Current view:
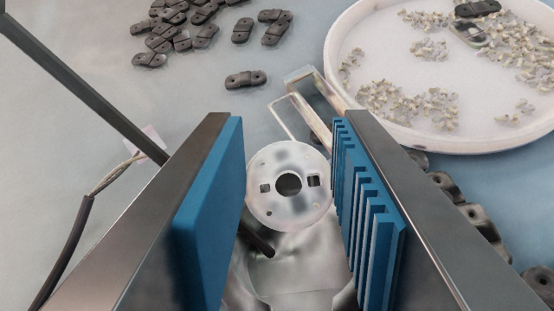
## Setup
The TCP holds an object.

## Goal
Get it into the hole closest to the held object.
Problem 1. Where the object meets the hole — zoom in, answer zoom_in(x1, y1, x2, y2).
zoom_in(190, 11, 490, 311)
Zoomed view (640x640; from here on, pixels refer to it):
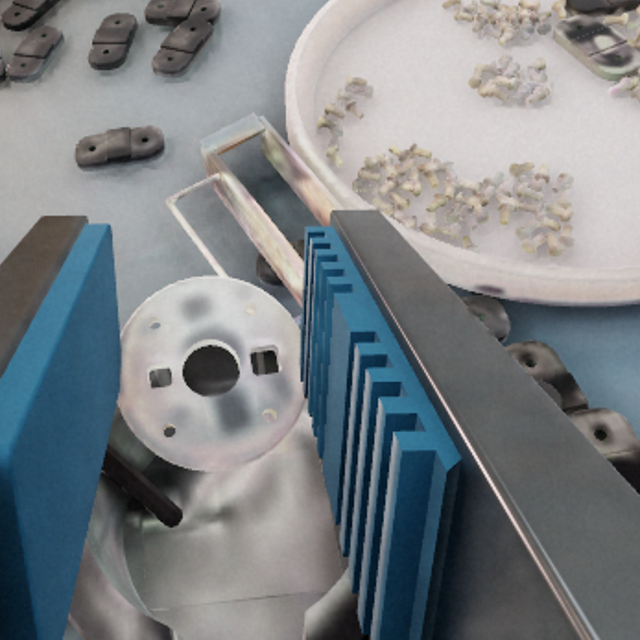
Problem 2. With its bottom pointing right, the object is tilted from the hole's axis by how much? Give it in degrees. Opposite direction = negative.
-2
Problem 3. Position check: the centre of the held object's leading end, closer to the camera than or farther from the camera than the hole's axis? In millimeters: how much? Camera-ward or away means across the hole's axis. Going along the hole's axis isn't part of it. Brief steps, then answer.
Bottom at [210, 372], hole at [220, 477]
Gap along the axis ≈ 6.2 mm
Pushed straight in, it lands at [216, 393]
Its miss has a component of 82.6 px farther from the camera
Scale that way ≈ 6.87 px/mm
Offset = 82.6 / 6.87 = 12.0 mm
=> farther, 12.0 mm
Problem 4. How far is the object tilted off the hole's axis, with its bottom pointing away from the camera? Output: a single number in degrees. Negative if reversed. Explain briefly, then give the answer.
Bottom at [210, 372]
10 mm back along its center line: [210, 355]
If it were straight, that would be at [201, 334]
The difference has a component of 20.6 px closer to the camera
At about 7.14 px/mm, that's 20.6 / 7.14 = 2.9 mm
Its back end leans asin(2.9 / 10) = 17° that way, so its bottom points farther from the camera
=> 17
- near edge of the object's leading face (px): [236, 468]
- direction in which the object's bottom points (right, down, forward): [0.04, 0.30, 0.95]
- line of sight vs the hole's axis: 20°
